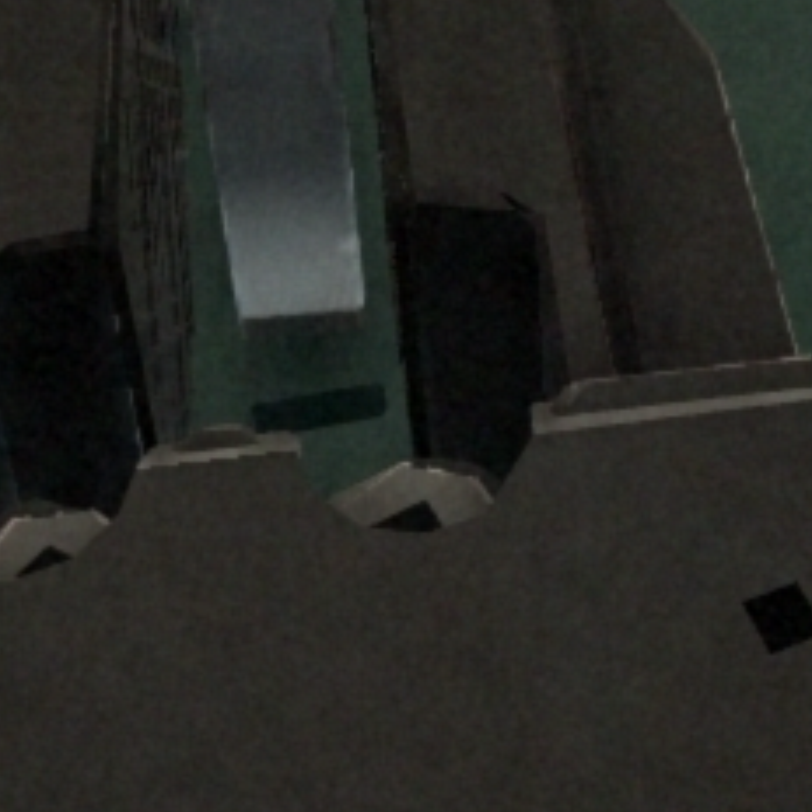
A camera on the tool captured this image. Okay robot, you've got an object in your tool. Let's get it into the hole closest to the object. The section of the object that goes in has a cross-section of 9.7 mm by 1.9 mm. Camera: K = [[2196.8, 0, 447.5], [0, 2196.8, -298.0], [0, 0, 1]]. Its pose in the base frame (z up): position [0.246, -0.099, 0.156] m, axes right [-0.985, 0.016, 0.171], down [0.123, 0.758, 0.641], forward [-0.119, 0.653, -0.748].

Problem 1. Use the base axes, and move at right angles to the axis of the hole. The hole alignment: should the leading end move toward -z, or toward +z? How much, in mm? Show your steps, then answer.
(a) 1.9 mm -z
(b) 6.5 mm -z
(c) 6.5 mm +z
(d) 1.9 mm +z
Move to the right ≈ -0.2 mm, along [-1.00, -0.04, -0.02]
Move away from the viewer ≈ -6.5 mm, along [0.02, 0.00, -1.00]
z: -0.2 × -0.02 + -6.5 × -1.0 = 6.5 mm
=> c
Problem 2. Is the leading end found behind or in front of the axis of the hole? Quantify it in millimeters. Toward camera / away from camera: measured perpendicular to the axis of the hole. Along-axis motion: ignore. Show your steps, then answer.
Leading end at [305, 328], hole at [316, 411]
Gap along the axis ≈ 1.1 mm
Pushed straight in, it lands at [306, 336]
Its miss has a component of 74.8 px away from the viewer
Scale that way ≈ 11.5 px/mm
Offset = 74.8 / 11.5 = 6.5 mm
=> Behind, 6.5 mm
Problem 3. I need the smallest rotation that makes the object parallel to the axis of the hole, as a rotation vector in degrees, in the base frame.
[-4, 0, 1]
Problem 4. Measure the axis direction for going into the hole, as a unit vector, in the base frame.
[-0.04, 1.00, 0.00]
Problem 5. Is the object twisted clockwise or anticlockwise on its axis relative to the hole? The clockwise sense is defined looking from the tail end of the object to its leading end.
Clockwise
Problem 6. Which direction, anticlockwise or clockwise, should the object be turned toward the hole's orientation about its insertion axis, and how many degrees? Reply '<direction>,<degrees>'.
anticlockwise,5
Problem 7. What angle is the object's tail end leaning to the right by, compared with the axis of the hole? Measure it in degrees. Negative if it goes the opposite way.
1
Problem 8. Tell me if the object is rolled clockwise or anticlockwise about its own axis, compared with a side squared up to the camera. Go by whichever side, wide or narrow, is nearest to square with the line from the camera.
Clockwise
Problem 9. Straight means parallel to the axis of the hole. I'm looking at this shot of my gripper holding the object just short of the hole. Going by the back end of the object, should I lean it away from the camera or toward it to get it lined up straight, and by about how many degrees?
Toward the camera, 4°
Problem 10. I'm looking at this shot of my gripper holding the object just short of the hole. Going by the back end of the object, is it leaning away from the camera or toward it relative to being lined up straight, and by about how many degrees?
Away from the camera, 4°
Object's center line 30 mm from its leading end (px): [267, 56]
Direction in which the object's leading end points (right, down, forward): [0.05, 0.80, 0.60]
